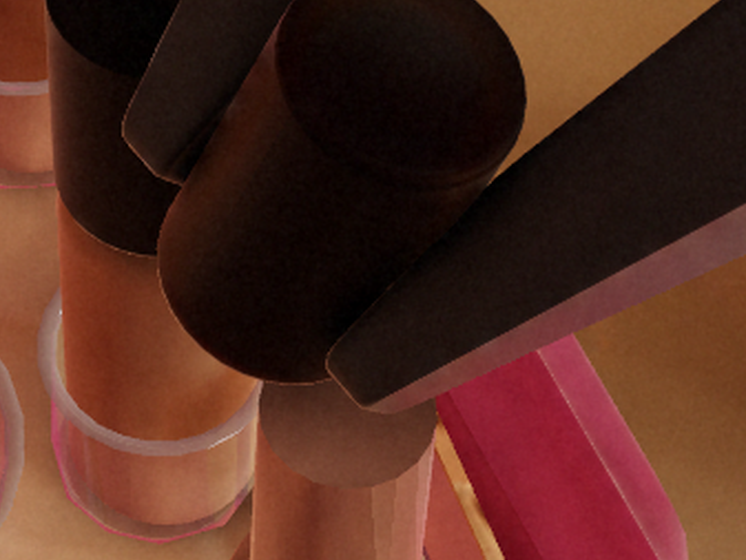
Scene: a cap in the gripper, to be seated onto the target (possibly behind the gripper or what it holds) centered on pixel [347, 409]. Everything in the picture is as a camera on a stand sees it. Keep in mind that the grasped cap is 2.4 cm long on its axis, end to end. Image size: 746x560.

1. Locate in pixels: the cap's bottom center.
(271, 278)
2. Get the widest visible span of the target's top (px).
181
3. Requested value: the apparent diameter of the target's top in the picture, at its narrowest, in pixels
154
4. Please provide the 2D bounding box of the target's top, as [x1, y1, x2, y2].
[257, 332, 438, 488]
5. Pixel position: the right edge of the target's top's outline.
(438, 417)
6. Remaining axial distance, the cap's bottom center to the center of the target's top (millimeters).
13 mm
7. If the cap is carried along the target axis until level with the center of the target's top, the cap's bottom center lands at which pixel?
(265, 390)
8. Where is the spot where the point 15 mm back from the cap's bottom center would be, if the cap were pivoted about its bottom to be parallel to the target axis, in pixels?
(279, 141)
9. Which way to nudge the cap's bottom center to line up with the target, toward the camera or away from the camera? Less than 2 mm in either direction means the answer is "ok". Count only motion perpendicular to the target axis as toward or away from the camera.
ok
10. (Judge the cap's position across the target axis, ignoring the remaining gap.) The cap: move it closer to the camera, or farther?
Closer
